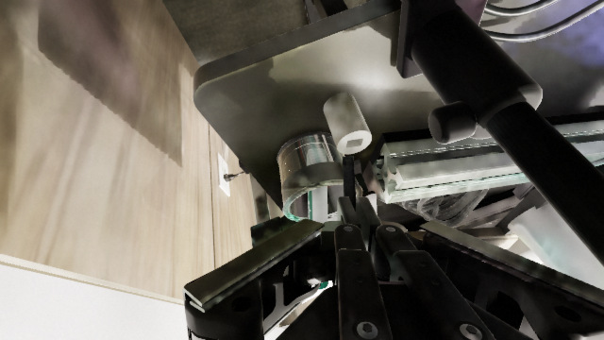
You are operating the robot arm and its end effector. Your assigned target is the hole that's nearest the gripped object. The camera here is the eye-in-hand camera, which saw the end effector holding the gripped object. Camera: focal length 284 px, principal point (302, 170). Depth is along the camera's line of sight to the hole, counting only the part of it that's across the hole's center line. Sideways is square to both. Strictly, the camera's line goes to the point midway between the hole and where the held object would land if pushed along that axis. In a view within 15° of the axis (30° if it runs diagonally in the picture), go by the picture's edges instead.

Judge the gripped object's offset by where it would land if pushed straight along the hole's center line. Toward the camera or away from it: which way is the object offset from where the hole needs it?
Away
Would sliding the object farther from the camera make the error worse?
Yes
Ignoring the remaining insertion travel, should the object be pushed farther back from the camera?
No.
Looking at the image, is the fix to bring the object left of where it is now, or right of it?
The fix is to bring it right.
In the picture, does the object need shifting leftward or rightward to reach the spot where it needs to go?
It needs shifting rightward.
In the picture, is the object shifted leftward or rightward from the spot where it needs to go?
It's shifted leftward.
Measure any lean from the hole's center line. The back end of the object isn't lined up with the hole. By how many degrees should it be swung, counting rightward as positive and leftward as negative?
+16°
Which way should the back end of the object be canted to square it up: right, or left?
It should be canted right.
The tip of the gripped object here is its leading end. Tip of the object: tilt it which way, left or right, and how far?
16° to the left
